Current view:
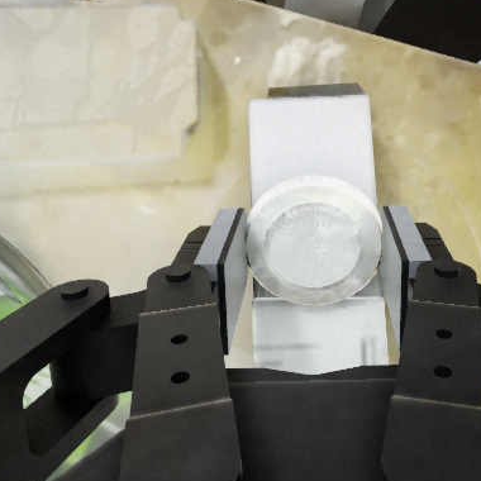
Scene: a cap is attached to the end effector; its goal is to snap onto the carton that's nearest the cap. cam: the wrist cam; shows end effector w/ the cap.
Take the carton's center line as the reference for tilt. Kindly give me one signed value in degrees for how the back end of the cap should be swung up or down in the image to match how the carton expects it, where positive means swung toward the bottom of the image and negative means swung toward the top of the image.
-20°
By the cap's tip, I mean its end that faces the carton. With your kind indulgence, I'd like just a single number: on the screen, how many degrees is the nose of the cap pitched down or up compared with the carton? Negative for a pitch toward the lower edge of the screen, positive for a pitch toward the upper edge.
+20°
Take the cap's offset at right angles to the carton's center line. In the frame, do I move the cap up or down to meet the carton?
up
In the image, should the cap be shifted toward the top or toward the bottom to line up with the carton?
Toward the top
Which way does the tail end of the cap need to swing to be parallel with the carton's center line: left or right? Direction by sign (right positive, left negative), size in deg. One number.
2
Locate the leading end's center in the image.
[314, 237]
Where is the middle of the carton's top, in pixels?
[314, 199]
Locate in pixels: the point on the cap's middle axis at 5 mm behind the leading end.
[314, 247]
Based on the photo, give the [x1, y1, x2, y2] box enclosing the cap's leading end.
[244, 174, 383, 297]
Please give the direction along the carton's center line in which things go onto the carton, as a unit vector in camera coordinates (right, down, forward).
[-0.06, 0.04, 1.00]
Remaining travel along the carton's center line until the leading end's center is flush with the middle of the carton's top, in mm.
Hard to tell from nearly end-on: about 2 to 20 mm. A side view would help.
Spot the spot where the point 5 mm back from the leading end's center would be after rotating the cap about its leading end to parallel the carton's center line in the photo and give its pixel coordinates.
[314, 240]
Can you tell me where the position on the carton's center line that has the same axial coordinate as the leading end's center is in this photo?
[315, 202]
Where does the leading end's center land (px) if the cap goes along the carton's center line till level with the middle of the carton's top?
[313, 233]
